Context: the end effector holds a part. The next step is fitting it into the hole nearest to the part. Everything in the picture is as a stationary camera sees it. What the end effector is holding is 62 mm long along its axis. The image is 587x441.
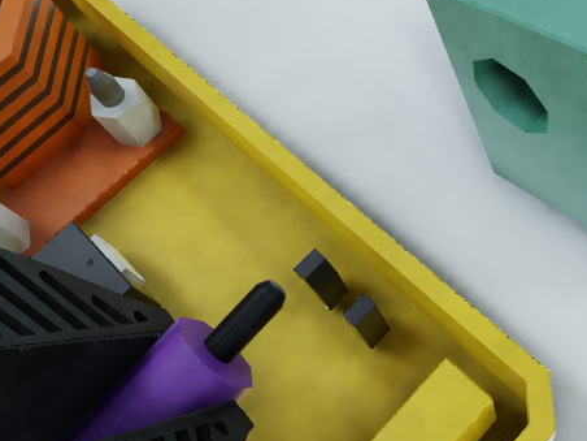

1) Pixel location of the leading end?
[278, 286]
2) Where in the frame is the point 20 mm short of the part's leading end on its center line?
[197, 372]
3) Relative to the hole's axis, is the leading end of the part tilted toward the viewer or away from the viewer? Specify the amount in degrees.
14° toward
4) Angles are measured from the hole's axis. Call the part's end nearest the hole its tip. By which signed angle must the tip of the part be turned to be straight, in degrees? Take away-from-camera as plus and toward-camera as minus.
+14°
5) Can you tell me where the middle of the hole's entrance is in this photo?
[509, 97]
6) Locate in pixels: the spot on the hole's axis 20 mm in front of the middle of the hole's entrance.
[436, 170]
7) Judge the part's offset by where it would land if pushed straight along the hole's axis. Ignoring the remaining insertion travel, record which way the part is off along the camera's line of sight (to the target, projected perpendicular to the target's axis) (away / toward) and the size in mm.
Away, 1.9 mm
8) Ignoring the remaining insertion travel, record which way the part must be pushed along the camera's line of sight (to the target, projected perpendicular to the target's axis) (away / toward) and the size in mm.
Toward, 1.9 mm
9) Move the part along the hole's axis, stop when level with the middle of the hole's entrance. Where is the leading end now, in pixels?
[487, 80]
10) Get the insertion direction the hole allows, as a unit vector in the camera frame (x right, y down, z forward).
[0.69, -0.69, 0.24]
